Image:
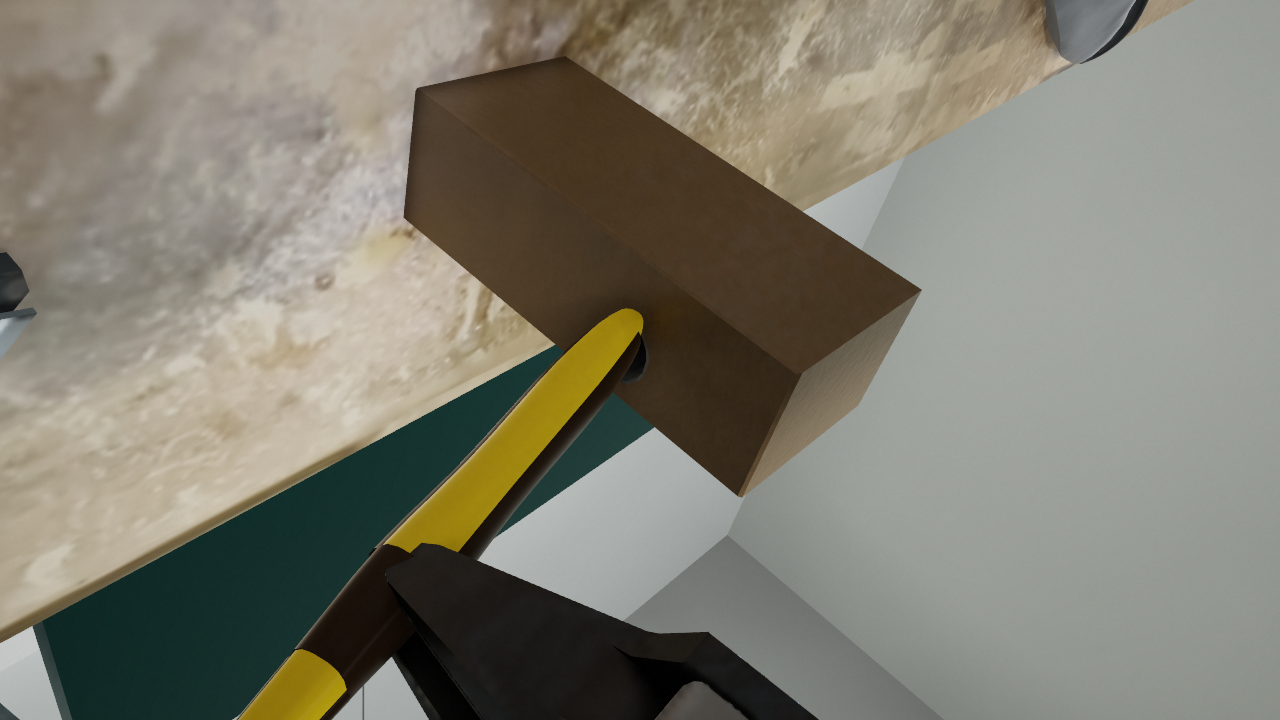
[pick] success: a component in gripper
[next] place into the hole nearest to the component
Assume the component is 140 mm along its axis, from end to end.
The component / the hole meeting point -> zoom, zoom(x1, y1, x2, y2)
zoom(360, 200, 730, 570)
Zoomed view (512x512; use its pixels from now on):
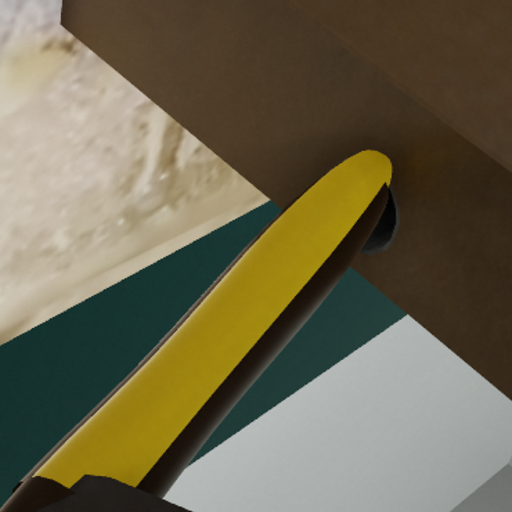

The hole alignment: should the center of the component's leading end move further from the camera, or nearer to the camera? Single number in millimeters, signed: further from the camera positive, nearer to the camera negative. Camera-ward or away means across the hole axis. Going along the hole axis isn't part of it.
8.8

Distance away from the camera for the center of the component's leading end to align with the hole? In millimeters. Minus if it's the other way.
8.8

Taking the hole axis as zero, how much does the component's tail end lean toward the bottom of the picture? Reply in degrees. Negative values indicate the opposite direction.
13.6

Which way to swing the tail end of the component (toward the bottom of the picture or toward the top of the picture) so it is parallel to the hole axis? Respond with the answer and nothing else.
up

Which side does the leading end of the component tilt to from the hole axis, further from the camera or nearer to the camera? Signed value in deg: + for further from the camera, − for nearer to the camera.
10.0

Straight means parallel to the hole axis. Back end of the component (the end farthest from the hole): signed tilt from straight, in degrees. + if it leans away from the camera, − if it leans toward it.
-10.0°

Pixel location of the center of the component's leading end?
[379, 166]

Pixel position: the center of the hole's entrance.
[362, 206]

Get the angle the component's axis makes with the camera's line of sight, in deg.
39.5°

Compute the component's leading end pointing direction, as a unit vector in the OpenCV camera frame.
[0.42, -0.51, 0.75]

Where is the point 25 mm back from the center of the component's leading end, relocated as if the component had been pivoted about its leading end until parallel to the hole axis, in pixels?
[230, 243]

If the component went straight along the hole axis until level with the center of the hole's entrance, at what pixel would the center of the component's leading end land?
[390, 161]
